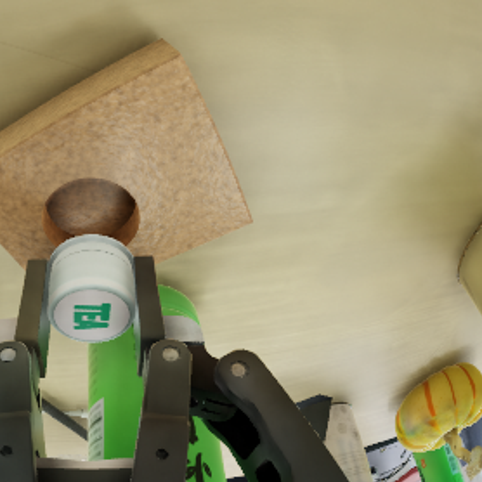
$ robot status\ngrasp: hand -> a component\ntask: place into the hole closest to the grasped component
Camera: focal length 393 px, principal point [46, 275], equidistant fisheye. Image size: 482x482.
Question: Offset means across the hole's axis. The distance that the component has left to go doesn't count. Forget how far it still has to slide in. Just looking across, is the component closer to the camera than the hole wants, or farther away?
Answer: farther away
